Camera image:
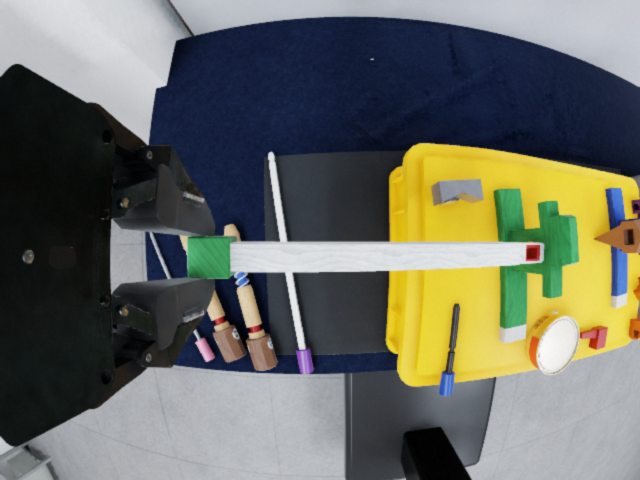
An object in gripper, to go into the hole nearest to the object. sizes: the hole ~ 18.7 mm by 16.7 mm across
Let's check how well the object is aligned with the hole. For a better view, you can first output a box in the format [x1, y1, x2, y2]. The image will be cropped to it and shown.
[390, 140, 640, 390]
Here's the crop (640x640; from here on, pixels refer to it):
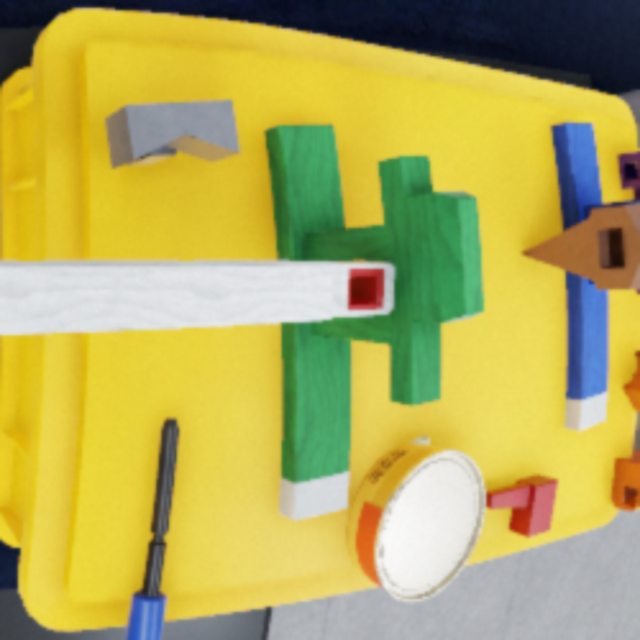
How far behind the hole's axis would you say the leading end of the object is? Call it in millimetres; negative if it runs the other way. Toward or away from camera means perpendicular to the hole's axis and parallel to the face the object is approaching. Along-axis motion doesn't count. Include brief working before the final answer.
Leading end at [381, 286], hole at [611, 248]
Gap along the axis ≈ 168.7 mm
Pushed straight in, it lands at [614, 248]
Its miss has a component of 3.3 px toward the viewer
Scale that way ≈ 1.49 px/mm
Offset = 3.3 / 1.49 = 2.2 mm
Final answer: -2.2
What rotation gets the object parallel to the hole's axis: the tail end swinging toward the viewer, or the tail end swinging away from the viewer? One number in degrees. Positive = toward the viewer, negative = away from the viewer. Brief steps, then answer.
Leading end at [381, 286]
50 mm back along its center line: [287, 289]
If it were straight, that would be at [273, 301]
The difference has a component of 13.2 px toward the viewer
At about 1.5 px/mm, that's 13.2 / 1.5 = 8.8 mm
Its tail end leans asin(8.8 / 50) = 10° that way, so its leading end points away from the viewer
Final answer: -10
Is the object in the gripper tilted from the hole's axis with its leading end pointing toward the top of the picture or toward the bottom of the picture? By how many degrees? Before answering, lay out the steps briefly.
Leading end at [381, 286]
50 mm back along its center line: [287, 289]
If it were straight, that would be at [273, 301]
The difference has a component of 10.0 px toward the top of the picture
At about 3.02 px/mm, that's 10.0 / 3.02 = 3.3 mm
Its tail end leans asin(3.3 / 50) = 4° that way, so its leading end points toward the bottom of the picture
Final answer: 4° down
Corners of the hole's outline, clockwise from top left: [597, 229], [622, 227], [624, 268], [599, 268]
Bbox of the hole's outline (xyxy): [597, 227, 624, 268]
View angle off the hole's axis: 33°
